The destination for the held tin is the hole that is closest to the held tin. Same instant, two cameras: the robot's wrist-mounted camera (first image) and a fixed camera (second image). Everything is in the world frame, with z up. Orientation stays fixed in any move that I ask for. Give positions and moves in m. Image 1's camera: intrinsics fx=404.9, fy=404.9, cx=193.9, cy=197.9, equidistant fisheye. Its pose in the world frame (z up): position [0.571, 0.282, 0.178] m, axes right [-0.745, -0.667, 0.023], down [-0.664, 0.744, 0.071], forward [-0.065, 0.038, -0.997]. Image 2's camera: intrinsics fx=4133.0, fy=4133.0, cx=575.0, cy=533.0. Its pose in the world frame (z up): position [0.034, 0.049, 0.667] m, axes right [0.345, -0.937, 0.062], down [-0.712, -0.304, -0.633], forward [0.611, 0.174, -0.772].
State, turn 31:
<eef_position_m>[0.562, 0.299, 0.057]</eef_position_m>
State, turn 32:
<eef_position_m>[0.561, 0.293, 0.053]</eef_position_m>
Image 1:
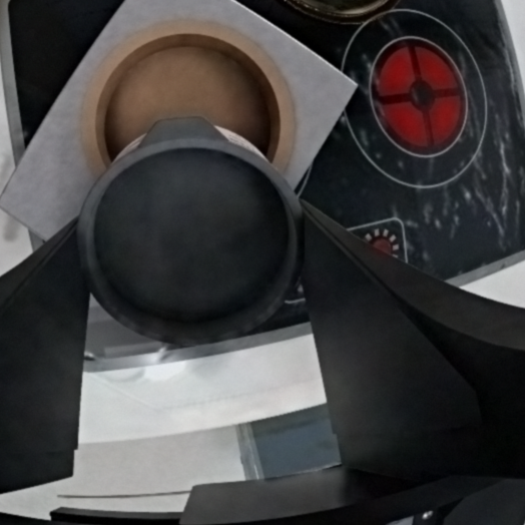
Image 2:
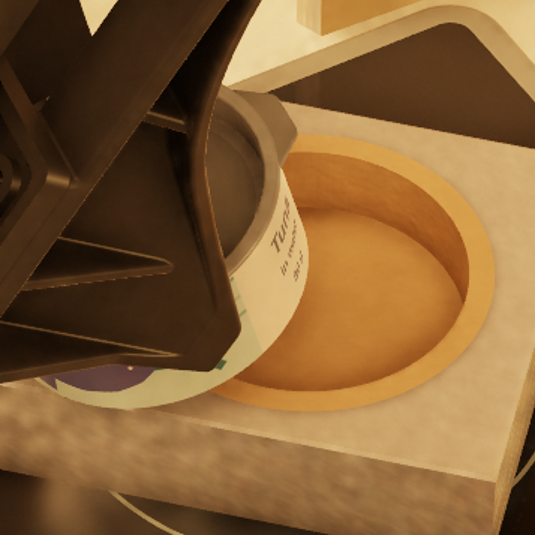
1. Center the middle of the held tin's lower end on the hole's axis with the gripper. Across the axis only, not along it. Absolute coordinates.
[0.584, 0.269, 0.053]
